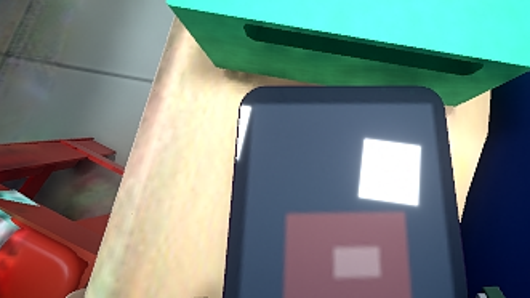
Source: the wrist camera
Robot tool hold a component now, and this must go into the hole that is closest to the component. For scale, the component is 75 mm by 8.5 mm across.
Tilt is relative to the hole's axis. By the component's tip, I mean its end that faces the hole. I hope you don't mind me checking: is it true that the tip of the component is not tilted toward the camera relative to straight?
Yes
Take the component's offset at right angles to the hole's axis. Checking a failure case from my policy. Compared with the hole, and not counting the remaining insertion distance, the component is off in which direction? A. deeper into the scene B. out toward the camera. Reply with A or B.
A
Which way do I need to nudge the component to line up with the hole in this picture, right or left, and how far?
Right, 5.4 mm
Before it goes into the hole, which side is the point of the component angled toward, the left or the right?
It's angled toward the left.
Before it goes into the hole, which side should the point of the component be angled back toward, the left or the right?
It should be angled back toward the right.
